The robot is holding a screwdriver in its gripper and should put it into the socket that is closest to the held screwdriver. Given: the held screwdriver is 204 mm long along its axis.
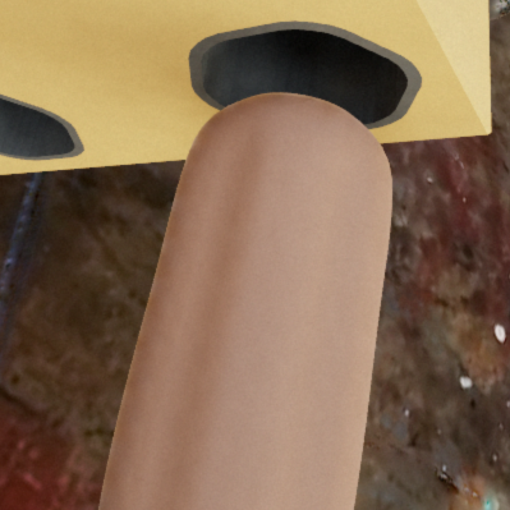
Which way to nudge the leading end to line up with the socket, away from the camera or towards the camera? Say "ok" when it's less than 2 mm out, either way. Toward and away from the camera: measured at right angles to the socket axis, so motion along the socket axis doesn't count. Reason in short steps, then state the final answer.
Leading end at (298, 118), socket at (300, 86)
Gap along the axis ≈ 5.6 mm
Pushed straight in, it lands at (302, 86)
Its miss has a component of 0.2 px away from the camera
Scale that way ≈ 2.95 px/mm
Offset = 0.2 / 2.95 = 0.1 mm
Final answer: ok
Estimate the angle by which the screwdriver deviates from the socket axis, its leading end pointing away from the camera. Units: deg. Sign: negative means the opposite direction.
-2
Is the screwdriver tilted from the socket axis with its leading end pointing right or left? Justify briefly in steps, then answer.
Leading end at (298, 118)
50 mm back along its center line: (232, 474)
If it were straight, that would be at (260, 481)
The difference has a component of 28.2 px left
At about 7.99 px/mm, that's 28.2 / 7.99 = 3.5 mm
Its rear end leans asin(3.5 / 50) = 4° that way, so its leading end points right
Final answer: Right
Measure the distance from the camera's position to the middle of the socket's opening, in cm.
11.1 cm
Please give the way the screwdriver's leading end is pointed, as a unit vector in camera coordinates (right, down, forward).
[0.21, -0.90, 0.38]
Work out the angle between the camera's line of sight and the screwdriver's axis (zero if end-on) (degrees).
67
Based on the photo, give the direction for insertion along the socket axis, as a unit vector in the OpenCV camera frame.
[0.14, -0.90, 0.42]
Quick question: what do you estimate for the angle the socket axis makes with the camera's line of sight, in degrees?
62
